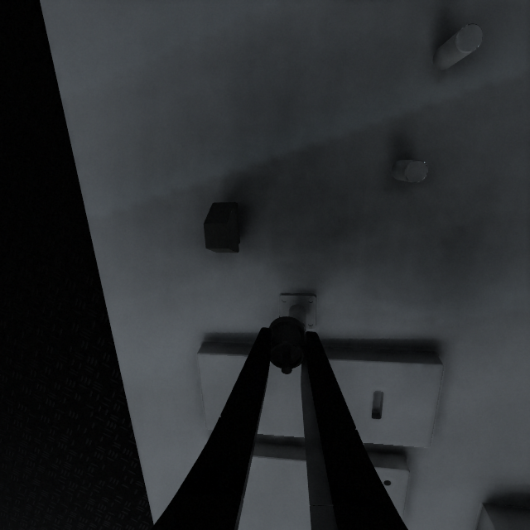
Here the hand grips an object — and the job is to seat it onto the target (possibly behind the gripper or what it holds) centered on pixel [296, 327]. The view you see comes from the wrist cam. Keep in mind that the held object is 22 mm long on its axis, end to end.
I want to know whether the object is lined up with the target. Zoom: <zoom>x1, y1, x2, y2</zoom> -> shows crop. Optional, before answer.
<zoom>230, 290, 340, 400</zoom>
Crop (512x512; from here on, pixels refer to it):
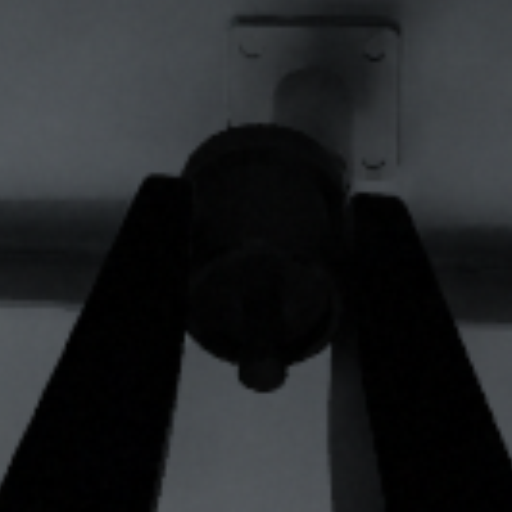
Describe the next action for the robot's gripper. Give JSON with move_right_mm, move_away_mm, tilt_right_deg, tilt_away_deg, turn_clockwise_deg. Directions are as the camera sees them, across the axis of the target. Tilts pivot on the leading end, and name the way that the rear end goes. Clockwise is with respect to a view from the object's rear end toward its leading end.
{"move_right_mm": 4.1, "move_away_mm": 2.6, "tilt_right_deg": -5, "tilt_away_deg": -8, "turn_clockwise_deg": 0}
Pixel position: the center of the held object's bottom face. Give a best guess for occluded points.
(261, 188)
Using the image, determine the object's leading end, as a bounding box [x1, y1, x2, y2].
[179, 120, 343, 252]
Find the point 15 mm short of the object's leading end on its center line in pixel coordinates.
(262, 308)
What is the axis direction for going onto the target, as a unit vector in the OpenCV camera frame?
[0.13, -0.32, 0.94]
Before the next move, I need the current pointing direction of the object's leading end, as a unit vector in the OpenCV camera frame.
[0.06, -0.44, 0.89]
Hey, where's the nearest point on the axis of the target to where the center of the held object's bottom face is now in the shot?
(304, 218)
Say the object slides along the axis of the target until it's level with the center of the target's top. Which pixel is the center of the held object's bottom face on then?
(266, 147)
